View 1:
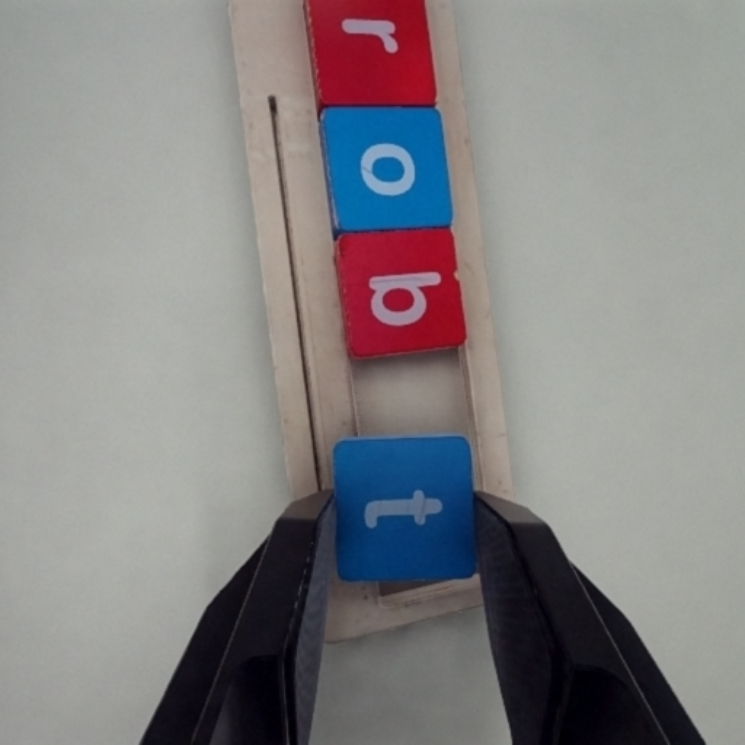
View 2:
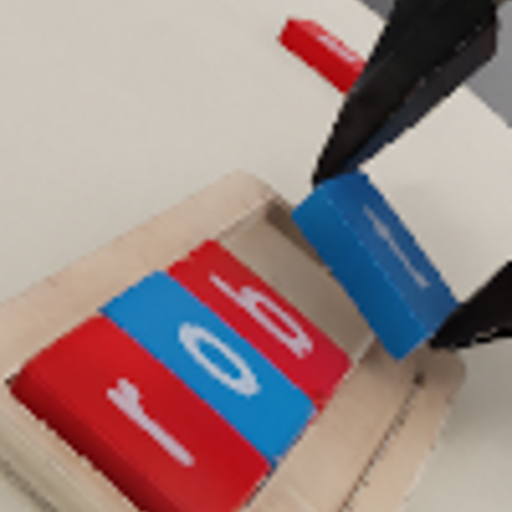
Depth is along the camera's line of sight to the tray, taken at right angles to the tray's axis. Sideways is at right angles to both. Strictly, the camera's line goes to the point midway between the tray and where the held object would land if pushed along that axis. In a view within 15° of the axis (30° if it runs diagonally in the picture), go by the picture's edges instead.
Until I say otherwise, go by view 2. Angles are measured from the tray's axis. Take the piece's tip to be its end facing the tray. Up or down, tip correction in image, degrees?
Down 13.2°
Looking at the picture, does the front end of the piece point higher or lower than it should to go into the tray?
higher
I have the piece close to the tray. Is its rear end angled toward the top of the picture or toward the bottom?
Bottom
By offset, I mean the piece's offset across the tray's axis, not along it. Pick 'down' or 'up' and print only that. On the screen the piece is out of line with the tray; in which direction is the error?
down
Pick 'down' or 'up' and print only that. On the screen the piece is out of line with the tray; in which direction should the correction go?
up
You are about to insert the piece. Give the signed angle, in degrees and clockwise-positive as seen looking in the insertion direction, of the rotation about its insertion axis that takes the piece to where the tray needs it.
-5.4°
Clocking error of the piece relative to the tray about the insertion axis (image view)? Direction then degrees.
CW 5.4 deg
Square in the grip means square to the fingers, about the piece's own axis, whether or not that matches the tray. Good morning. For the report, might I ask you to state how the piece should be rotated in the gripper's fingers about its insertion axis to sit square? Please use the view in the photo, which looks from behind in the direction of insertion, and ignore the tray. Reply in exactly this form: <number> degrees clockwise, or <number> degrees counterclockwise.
3.5 degrees clockwise
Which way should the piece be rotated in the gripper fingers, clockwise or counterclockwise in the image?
Clockwise
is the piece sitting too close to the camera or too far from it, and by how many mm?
too far from the camera, 3 mm
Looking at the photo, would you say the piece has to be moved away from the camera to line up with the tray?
No
